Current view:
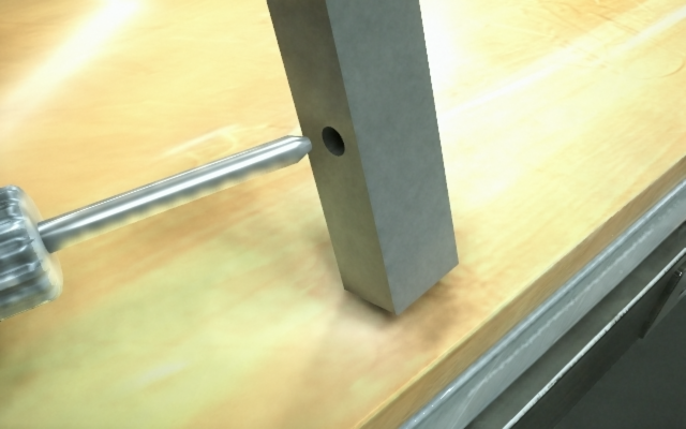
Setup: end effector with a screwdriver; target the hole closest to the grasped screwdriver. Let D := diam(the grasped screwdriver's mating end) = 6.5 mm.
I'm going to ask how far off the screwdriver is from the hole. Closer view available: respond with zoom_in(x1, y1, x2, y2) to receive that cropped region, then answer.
zoom_in(170, 40, 390, 260)
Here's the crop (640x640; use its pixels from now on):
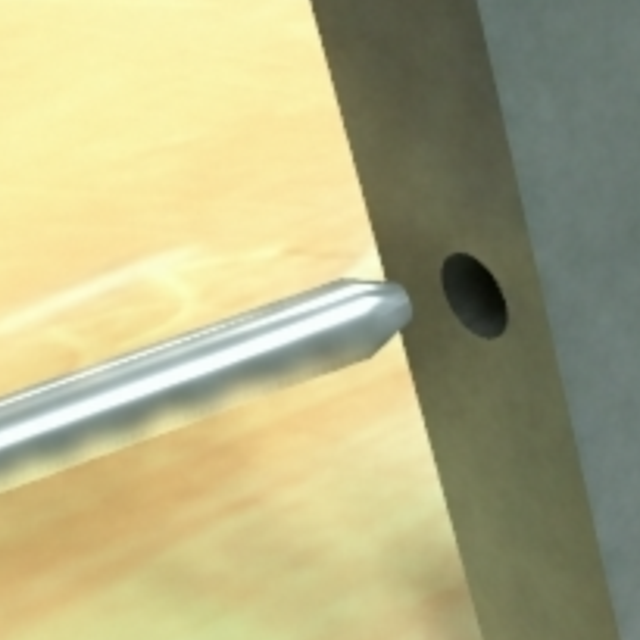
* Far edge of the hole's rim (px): [451, 309]
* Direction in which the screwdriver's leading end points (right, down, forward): [0.90, -0.35, 0.28]
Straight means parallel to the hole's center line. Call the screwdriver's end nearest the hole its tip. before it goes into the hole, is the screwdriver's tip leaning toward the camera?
yes
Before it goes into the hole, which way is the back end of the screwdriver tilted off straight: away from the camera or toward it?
The back end is tilted 16° away from the camera.
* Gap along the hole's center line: 7.0 mm
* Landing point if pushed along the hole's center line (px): [470, 263]
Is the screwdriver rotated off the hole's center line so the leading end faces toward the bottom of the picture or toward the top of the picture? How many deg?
Down, 10°
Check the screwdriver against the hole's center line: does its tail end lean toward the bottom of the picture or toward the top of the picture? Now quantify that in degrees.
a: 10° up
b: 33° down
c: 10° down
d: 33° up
a
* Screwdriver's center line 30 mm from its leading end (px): [20, 435]
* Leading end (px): [404, 301]
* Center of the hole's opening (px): [474, 296]
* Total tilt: 19°
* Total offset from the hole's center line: 3.0 mm
